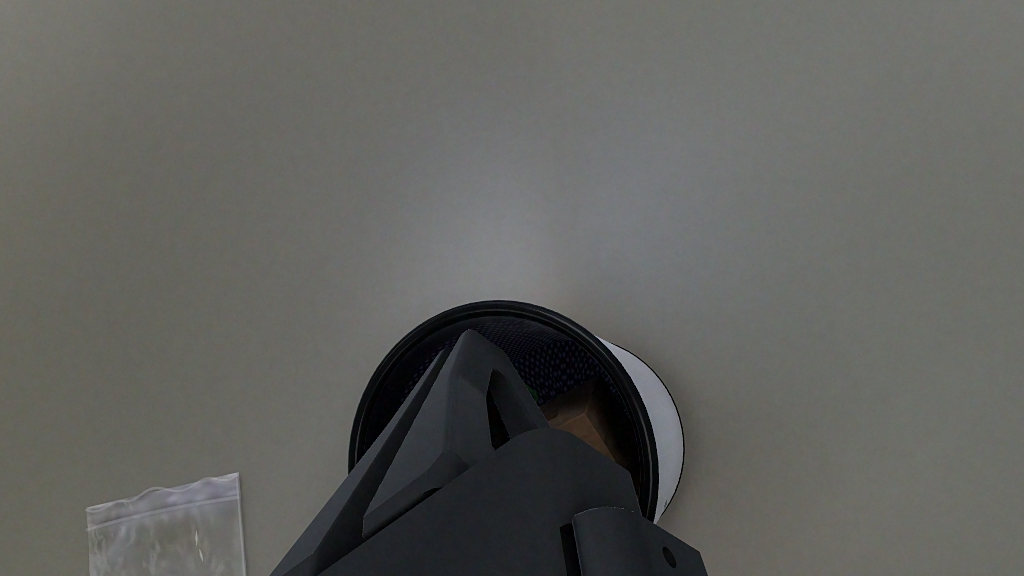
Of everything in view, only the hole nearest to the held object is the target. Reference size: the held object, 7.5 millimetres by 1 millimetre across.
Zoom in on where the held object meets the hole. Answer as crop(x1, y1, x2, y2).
crop(490, 370, 590, 470)
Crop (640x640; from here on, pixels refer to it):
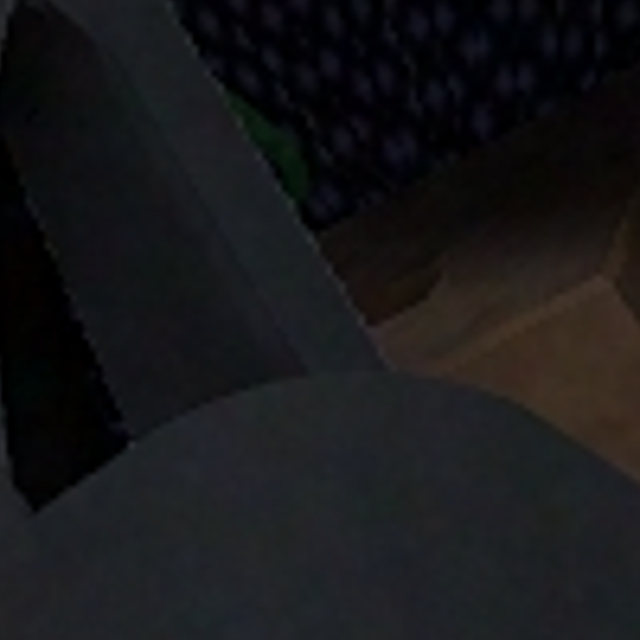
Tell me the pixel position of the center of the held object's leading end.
(283, 219)
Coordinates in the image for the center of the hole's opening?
(340, 327)
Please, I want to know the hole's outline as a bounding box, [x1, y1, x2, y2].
[224, 251, 455, 404]
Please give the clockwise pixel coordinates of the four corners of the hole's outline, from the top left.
(252, 357), (455, 251), (432, 296), (224, 404)
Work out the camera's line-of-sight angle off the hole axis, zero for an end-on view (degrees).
76°
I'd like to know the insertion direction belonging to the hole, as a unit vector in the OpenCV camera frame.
[0.54, 0.84, 0.03]
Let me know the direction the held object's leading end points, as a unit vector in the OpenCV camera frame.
[0.70, 0.63, 0.34]
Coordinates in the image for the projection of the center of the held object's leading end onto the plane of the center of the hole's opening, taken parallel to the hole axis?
(360, 339)
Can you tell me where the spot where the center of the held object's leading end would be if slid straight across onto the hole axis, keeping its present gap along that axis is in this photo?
(264, 210)
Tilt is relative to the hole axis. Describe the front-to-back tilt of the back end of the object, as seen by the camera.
Leaning toward the camera
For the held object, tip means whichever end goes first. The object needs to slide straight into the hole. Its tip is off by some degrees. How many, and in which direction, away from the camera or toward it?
18 degrees, away from the camera.
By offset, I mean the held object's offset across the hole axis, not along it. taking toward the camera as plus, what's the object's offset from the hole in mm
+4 mm
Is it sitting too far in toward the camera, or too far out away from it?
Too far in toward the camera
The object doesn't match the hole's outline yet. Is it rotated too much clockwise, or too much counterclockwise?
It's rotated too much clockwise.
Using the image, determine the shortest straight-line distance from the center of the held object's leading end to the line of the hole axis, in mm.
4 mm
